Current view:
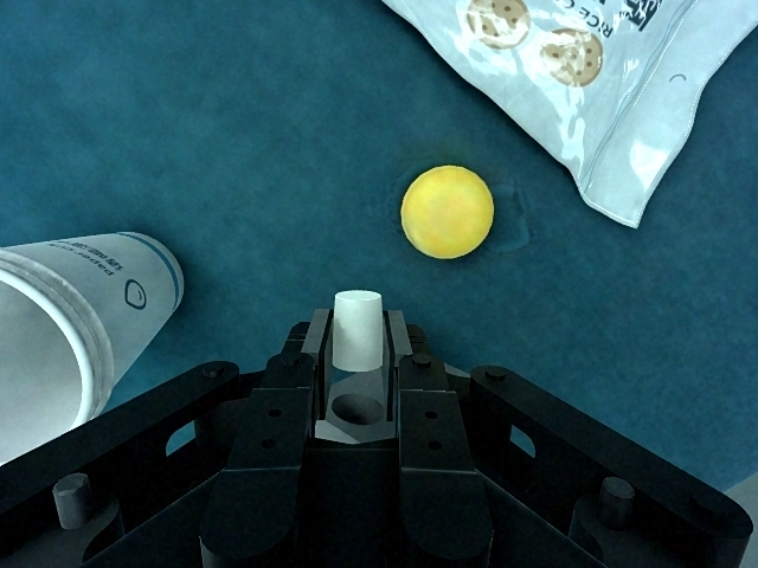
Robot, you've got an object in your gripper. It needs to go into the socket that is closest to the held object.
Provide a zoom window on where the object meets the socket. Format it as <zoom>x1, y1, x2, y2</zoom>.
<zoom>160, 200, 450, 490</zoom>
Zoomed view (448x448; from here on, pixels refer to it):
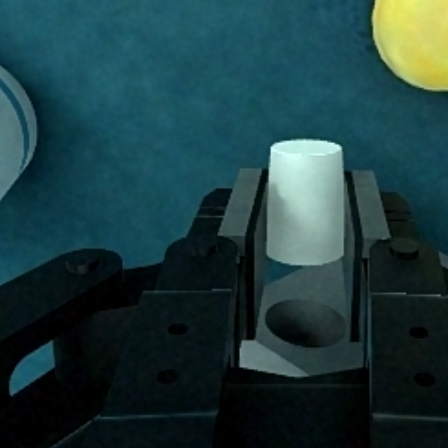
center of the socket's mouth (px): (306, 322)
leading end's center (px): (305, 250)
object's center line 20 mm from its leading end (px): (306, 165)
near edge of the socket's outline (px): (302, 346)
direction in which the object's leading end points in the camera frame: [-0.02, 0.98, 0.19]
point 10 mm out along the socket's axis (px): (312, 289)
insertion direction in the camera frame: [-0.17, 0.94, 0.28]
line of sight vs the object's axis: 69 degrees
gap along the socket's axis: 30.3 mm
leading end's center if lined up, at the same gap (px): (324, 220)
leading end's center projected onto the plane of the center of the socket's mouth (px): (285, 361)
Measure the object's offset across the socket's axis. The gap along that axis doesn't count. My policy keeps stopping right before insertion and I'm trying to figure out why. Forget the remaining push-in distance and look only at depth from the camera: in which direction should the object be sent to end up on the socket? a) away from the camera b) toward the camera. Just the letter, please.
a
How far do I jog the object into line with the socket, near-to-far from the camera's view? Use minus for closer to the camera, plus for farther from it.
+18.3 mm
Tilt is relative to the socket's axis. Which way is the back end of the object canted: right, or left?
It's canted left.
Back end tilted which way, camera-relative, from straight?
Away from the camera.
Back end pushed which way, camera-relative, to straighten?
Toward the camera.
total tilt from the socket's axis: 10 degrees
